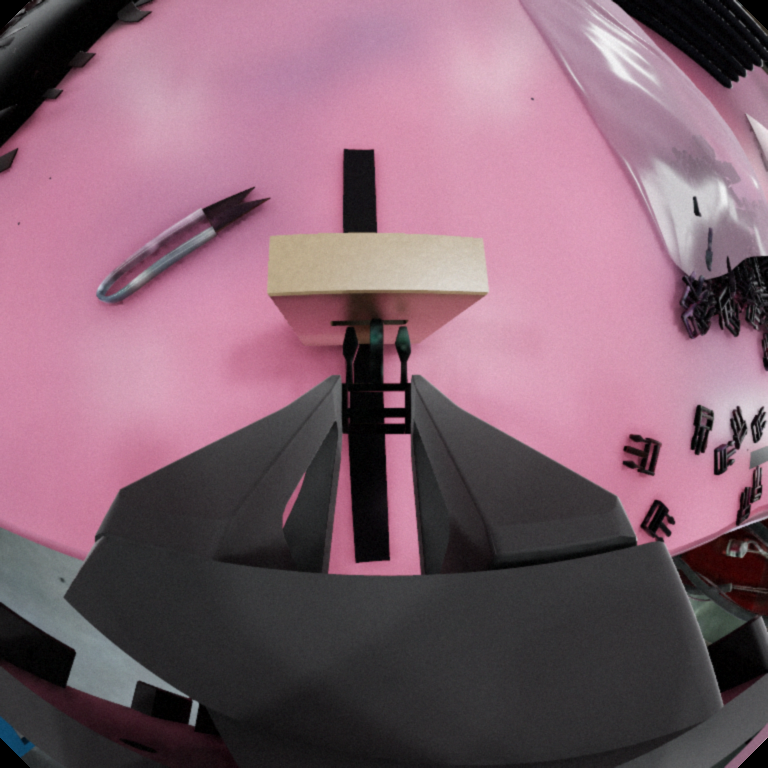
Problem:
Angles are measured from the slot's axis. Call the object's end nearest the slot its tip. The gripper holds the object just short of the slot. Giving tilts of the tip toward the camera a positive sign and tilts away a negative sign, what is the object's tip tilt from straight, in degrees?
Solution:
-3°
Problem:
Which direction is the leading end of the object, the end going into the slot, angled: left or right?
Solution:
right
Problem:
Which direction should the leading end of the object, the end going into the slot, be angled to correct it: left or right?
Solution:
left
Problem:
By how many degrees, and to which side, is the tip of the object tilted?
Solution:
2° to the right
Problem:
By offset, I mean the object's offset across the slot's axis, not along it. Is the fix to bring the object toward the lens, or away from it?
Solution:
Away from the lens, 5.2 mm.
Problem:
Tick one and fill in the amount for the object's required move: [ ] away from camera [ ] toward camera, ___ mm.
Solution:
Away from camera, 5.2 mm
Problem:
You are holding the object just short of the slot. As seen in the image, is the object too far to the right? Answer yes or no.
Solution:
Yes
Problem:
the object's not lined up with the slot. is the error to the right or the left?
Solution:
to the right
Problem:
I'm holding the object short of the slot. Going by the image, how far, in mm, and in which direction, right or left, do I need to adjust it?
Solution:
2.5 mm, left
